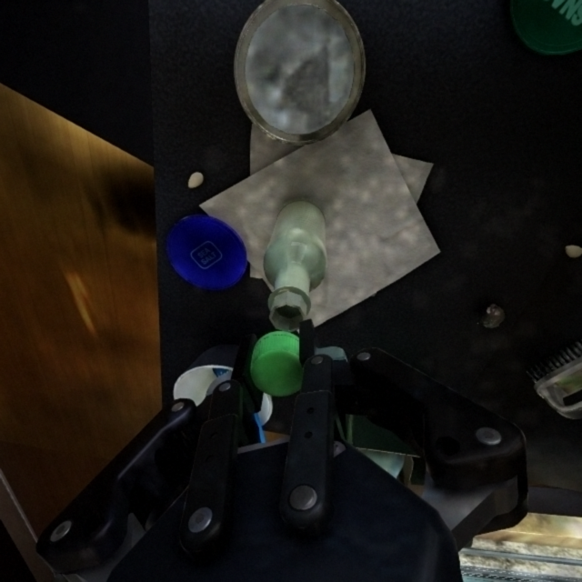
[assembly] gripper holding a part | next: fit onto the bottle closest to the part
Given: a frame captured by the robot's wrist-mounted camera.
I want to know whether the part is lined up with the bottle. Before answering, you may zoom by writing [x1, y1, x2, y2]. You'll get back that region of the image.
[210, 240, 370, 400]
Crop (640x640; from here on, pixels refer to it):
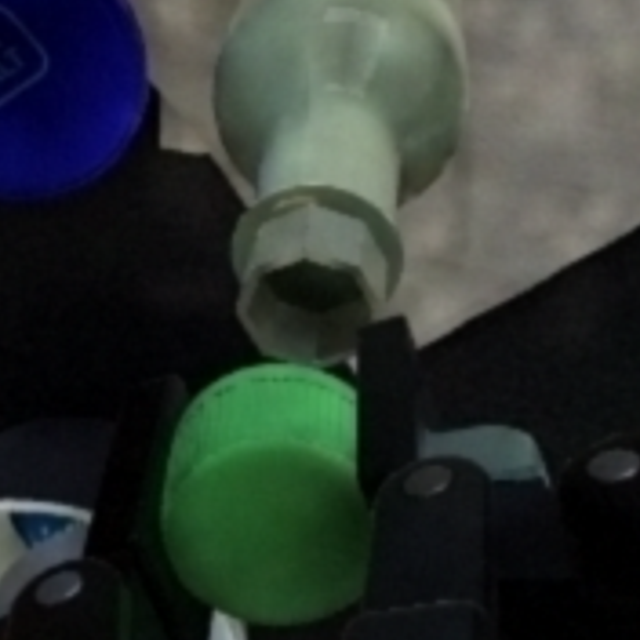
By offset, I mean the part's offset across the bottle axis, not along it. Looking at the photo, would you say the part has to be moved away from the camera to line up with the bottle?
Yes
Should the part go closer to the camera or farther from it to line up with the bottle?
Farther
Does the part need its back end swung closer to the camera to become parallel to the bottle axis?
no
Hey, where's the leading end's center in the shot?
(280, 459)
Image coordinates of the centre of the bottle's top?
(309, 311)
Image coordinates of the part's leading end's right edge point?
(386, 472)
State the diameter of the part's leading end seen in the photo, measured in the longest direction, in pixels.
216
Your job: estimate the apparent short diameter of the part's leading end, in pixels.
185
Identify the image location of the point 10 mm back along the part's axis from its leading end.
(278, 506)
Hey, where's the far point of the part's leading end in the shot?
(266, 548)
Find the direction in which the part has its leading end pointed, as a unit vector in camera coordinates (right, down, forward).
[-0.01, -0.37, 0.93]
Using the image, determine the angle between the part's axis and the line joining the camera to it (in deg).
32
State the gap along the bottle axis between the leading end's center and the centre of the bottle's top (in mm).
33.8
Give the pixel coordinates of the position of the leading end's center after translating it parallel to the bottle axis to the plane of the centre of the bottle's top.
(307, 296)
